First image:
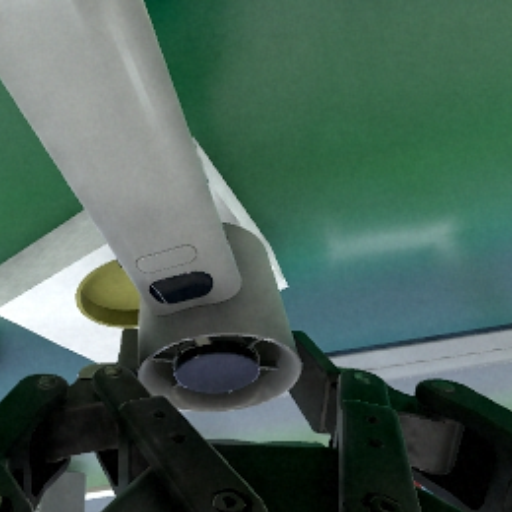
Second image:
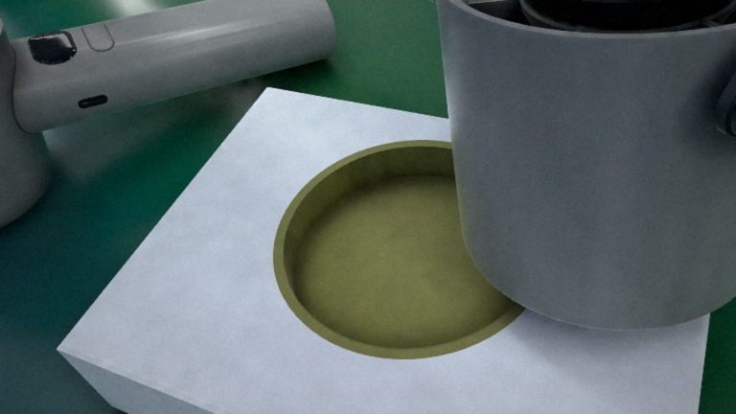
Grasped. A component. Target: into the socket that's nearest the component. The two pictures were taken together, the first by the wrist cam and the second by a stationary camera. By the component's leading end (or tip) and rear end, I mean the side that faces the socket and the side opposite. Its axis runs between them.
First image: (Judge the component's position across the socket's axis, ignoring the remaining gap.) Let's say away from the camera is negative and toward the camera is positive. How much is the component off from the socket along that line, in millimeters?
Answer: +22.7 mm
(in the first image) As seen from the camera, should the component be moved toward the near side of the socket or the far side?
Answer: far
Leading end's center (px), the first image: (203, 267)
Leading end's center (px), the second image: (602, 224)
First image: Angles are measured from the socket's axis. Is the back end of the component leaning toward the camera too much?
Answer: Yes
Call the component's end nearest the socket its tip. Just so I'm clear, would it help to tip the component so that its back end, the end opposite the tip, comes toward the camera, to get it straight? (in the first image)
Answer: No
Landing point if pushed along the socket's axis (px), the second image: (596, 251)
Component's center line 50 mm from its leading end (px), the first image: (216, 369)
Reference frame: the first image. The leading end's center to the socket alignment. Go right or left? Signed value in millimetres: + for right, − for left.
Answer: -32.6
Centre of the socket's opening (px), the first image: (137, 295)
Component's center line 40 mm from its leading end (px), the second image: (620, 36)
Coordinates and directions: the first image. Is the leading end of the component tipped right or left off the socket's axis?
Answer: Right
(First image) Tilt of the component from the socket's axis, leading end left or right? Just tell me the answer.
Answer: Right
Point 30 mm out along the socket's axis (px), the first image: (146, 348)
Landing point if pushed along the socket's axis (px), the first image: (198, 252)
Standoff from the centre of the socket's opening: 8.9 mm
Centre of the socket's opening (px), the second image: (409, 234)
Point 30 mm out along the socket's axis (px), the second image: (394, 133)
